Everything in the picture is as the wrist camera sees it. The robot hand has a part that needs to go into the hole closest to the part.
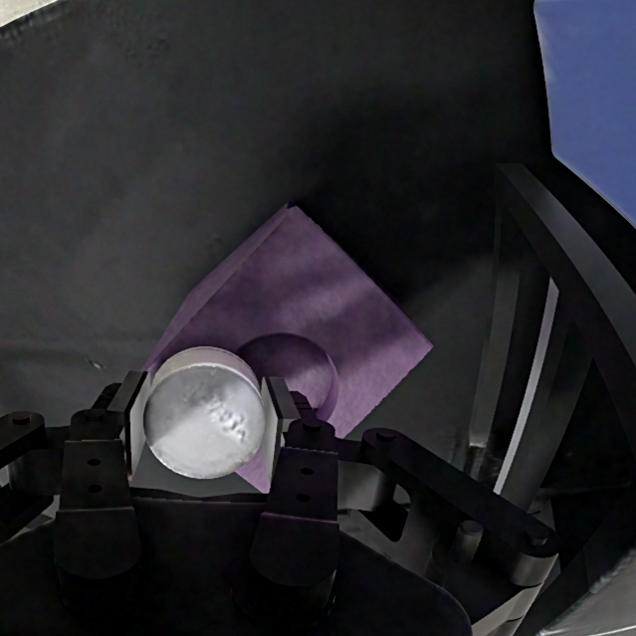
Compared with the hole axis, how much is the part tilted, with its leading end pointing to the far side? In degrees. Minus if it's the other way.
3.4
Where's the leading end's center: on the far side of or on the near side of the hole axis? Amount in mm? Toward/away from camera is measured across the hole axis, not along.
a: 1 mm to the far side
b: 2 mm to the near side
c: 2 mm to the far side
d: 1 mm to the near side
a
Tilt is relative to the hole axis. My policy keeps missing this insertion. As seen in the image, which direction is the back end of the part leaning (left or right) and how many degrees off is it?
Right, 3.8 degrees
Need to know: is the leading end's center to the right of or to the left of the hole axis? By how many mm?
left, 27 mm
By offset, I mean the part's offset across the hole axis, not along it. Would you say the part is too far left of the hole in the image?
Yes
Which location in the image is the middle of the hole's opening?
x=278, y=392
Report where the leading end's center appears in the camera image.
x=205, y=401
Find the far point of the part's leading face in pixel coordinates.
x=208, y=452
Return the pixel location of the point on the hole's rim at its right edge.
x=339, y=389
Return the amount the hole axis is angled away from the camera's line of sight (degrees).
21.7°
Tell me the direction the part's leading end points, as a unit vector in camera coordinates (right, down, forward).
[-0.05, -0.11, 0.99]
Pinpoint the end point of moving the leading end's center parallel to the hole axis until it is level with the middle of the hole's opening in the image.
x=205, y=397
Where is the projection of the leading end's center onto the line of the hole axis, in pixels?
x=279, y=396
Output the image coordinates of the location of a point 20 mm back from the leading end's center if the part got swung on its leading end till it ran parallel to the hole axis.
x=200, y=424
